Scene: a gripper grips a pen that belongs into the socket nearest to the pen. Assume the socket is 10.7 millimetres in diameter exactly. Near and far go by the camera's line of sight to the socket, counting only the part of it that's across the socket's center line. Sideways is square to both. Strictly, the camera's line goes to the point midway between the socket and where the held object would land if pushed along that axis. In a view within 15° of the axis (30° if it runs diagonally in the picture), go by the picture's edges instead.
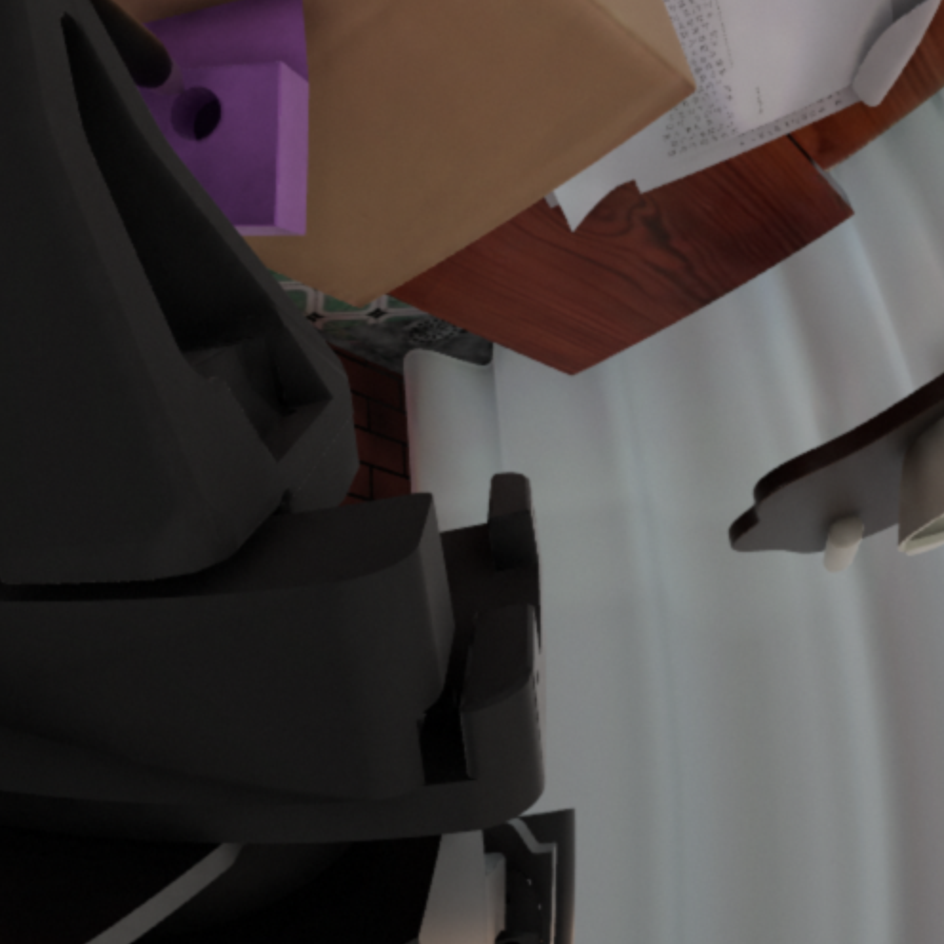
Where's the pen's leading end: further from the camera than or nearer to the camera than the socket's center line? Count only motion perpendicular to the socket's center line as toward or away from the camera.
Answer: further

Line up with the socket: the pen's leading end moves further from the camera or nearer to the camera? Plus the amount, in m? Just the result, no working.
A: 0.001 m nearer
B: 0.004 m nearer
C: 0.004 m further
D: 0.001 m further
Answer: B

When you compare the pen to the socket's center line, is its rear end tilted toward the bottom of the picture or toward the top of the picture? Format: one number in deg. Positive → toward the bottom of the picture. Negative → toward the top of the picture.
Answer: -4

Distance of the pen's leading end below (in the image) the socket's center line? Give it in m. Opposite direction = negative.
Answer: -0.003

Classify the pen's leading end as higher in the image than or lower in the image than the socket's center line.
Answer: higher

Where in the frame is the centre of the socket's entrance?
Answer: [195, 113]

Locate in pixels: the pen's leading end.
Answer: [184, 92]

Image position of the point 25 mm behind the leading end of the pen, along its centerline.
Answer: [128, 49]

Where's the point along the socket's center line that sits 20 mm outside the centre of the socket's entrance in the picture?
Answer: [149, 89]

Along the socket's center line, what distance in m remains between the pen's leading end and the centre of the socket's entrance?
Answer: 0.000 m

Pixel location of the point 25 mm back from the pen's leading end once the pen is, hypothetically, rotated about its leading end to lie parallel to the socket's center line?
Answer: [124, 60]

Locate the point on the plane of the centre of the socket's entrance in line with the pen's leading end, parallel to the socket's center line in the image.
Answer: [184, 92]
